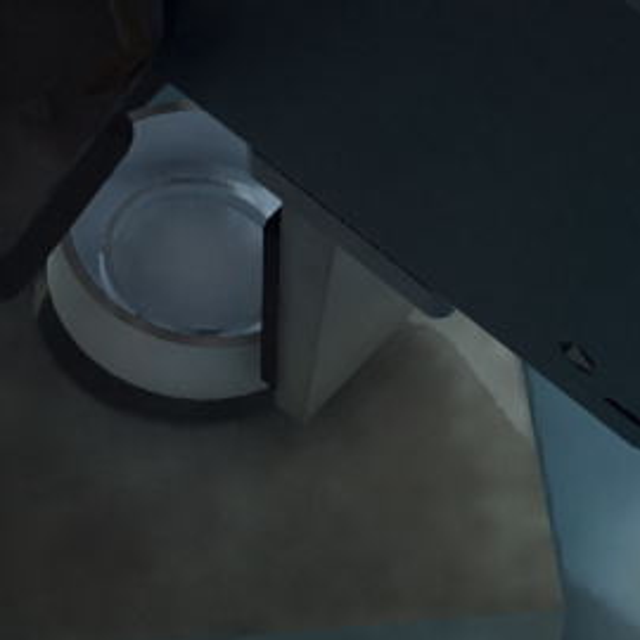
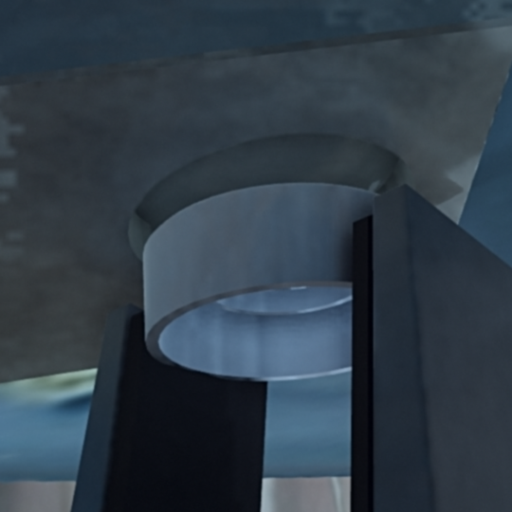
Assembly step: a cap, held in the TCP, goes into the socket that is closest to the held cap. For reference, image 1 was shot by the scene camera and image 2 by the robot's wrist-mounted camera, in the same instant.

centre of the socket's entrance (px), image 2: (274, 219)
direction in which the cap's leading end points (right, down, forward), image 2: [-0.09, -0.92, 0.38]
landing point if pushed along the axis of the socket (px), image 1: (192, 297)
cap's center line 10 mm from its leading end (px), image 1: (202, 232)
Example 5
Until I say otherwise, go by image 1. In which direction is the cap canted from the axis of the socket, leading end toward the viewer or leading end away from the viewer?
away
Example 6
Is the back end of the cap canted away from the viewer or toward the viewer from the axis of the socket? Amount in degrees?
5.1 deg toward
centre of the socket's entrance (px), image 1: (188, 302)
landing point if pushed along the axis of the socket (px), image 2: (278, 220)
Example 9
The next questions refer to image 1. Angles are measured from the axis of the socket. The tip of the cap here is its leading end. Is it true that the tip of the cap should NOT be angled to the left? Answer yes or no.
yes
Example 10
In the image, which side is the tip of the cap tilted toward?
Left
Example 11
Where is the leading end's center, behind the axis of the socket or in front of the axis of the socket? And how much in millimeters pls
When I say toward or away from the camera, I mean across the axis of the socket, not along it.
1 mm behind
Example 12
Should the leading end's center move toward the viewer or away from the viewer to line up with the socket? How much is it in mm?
1 mm toward
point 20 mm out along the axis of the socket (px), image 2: (304, 366)
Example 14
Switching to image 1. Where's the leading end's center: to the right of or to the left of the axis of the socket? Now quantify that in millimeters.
0 mm
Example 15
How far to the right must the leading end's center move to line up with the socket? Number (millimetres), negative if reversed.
0
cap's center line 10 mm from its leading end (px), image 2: (290, 320)
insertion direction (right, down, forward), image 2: [-0.19, -0.87, 0.45]
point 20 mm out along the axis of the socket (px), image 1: (191, 193)
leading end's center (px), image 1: (192, 279)
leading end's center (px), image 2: (283, 244)
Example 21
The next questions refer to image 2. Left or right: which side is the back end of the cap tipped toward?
Left
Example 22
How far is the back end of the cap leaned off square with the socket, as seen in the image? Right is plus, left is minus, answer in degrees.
-6.3°
